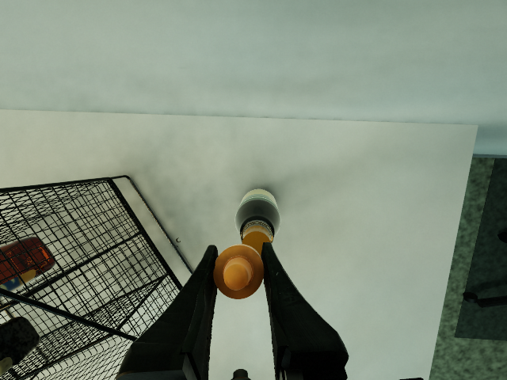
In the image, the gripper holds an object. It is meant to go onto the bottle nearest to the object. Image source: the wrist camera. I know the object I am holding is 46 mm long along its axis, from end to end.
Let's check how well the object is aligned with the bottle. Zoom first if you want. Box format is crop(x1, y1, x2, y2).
crop(130, 190, 320, 380)
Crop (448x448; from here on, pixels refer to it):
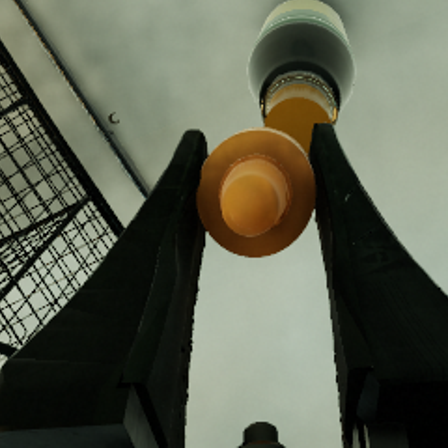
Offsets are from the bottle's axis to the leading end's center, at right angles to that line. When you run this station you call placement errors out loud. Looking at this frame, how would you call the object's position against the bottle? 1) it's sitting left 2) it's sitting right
1
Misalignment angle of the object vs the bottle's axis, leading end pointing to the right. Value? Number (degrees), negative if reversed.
-1
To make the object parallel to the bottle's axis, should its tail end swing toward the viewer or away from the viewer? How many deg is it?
25 deg away
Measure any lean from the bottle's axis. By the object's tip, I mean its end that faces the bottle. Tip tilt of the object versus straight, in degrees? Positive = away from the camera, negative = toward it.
+25°
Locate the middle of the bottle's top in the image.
x=297, y=129
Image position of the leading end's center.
x=259, y=184
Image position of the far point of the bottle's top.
x=293, y=161
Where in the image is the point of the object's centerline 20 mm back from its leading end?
x=256, y=193
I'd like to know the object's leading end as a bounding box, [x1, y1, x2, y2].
[203, 127, 314, 244]
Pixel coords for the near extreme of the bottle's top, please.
x=302, y=97
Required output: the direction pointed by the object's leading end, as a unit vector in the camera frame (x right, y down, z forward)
[-0.03, 0.27, 0.96]
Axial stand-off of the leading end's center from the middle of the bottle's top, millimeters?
41 mm
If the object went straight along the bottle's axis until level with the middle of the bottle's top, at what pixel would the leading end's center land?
x=270, y=124
